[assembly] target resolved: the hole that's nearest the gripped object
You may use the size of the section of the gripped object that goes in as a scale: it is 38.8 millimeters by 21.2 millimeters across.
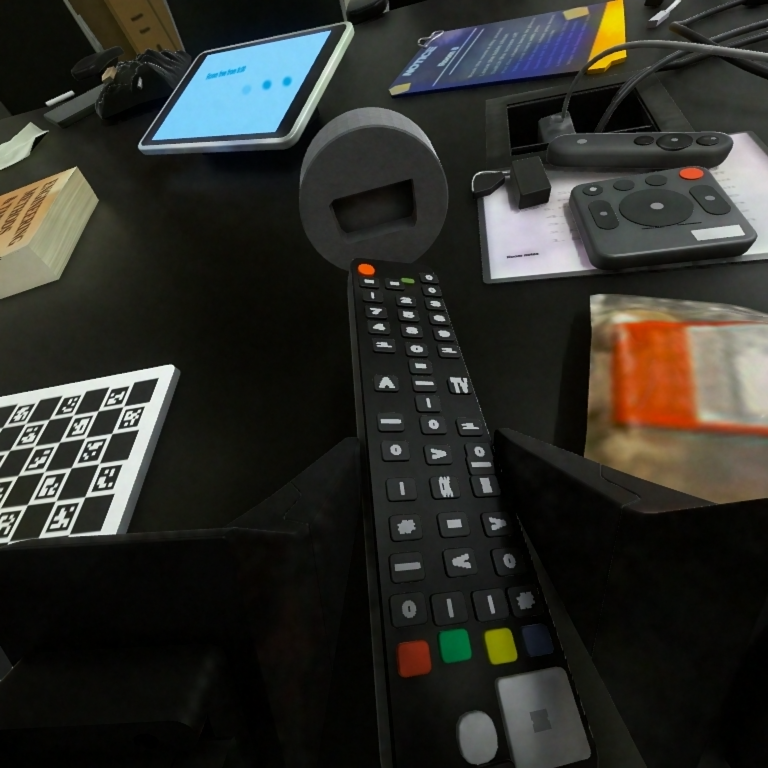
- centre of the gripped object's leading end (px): (388, 276)
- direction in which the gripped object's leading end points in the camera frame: [-0.12, -0.82, 0.56]
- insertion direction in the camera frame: [-0.12, -0.82, 0.56]
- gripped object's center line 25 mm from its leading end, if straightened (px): (395, 313)
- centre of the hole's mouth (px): (375, 213)
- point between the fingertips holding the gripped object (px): (420, 449)
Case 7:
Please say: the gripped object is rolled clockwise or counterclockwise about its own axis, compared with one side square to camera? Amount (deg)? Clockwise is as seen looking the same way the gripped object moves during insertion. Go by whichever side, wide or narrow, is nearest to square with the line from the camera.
clockwise, 22°
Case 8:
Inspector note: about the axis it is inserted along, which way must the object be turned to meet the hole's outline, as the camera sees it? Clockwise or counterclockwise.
counterclockwise
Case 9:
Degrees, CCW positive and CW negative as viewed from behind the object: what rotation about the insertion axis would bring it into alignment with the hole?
24°
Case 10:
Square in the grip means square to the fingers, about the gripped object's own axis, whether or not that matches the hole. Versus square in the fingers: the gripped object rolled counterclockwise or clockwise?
clockwise
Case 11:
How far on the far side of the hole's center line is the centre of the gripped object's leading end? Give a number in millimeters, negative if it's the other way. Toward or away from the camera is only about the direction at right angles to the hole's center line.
+11.9
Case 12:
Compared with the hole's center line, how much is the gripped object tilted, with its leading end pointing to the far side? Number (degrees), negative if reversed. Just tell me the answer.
0
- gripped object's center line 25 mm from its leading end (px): (395, 313)
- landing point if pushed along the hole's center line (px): (380, 235)
